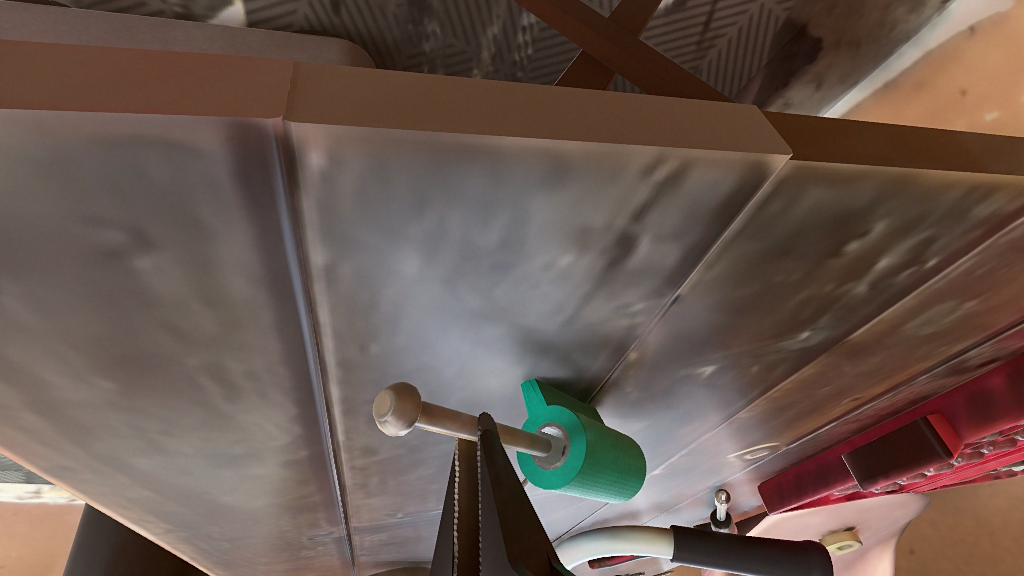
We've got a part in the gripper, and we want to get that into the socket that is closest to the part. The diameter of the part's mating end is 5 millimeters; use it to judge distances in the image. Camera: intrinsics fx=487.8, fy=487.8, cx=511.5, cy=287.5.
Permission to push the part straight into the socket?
Yes. It's lined up and straight, so guide it straight in.
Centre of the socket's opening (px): (549, 445)
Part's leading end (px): (544, 446)
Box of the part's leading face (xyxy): [536, 436, 552, 456]
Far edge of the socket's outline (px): (534, 440)
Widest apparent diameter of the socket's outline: 39 px
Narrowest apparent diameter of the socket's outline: 32 px
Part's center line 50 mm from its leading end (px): (401, 409)
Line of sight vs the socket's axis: 32 degrees
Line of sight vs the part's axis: 32 degrees
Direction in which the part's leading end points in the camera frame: [0.56, 0.37, 0.74]
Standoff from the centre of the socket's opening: 2.3 mm
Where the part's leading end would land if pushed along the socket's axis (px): (549, 448)
